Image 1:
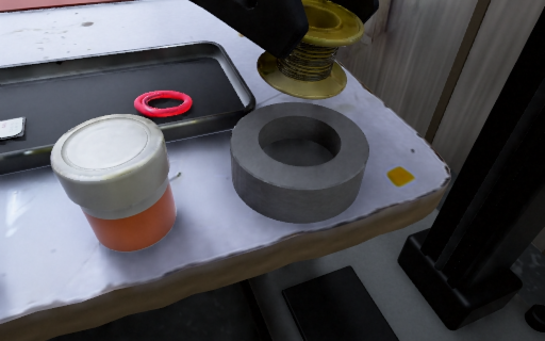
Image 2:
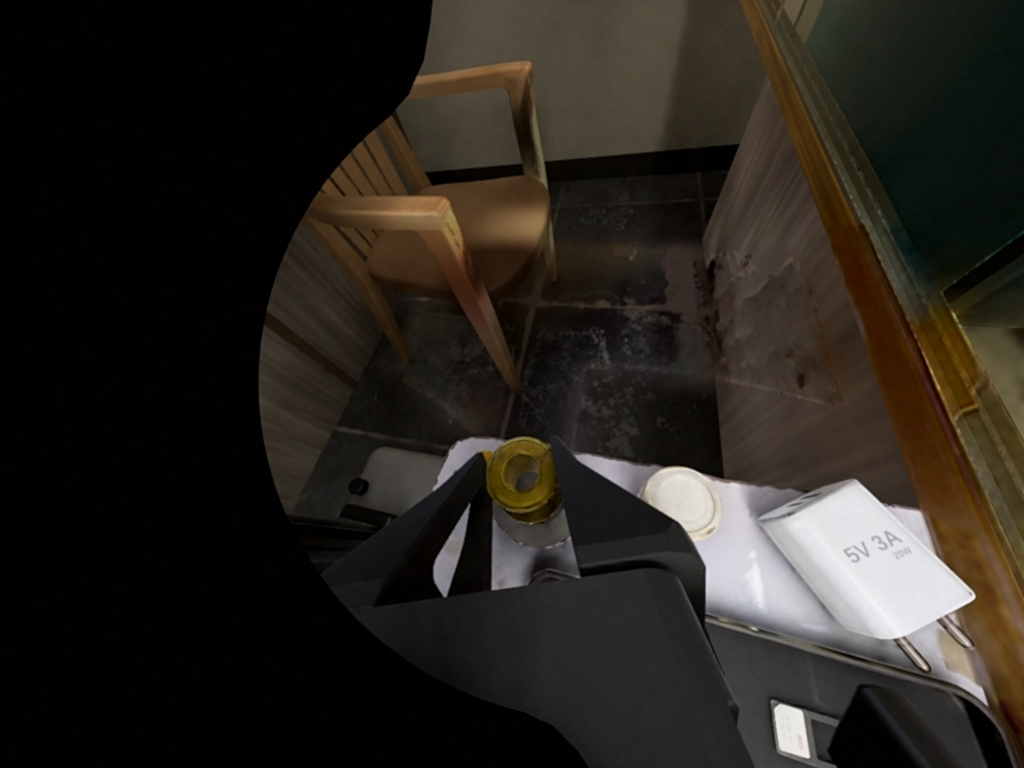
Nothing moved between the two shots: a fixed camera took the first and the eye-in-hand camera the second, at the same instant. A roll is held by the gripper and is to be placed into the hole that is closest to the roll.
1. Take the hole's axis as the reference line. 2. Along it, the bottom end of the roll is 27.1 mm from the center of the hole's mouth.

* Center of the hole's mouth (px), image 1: [299, 139]
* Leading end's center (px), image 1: [301, 73]
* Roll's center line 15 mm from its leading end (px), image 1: [311, 32]
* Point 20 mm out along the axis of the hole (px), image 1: [304, 94]
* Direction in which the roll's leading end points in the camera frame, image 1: [-0.16, 0.68, 0.71]
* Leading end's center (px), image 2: [530, 487]
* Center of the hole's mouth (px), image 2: [537, 491]
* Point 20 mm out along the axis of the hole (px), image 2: [532, 483]
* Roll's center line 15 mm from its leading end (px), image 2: [523, 476]
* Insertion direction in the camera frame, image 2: [0.18, 0.48, 0.86]
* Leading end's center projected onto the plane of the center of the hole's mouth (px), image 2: [536, 496]
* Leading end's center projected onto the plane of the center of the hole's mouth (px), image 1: [295, 135]

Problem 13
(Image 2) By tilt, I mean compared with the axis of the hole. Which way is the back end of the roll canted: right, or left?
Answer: It's canted left.

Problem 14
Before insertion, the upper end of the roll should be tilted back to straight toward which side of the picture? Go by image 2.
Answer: Right

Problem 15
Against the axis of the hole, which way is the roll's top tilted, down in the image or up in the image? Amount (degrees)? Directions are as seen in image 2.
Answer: Up, 7°

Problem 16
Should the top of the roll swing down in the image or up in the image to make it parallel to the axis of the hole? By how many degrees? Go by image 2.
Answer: Down, 7°

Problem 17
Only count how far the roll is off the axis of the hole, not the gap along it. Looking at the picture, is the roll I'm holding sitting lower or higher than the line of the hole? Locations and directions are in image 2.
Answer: lower

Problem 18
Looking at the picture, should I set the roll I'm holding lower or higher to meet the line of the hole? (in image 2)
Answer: higher

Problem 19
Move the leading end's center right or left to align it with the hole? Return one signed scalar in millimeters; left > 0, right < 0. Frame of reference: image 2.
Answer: 0
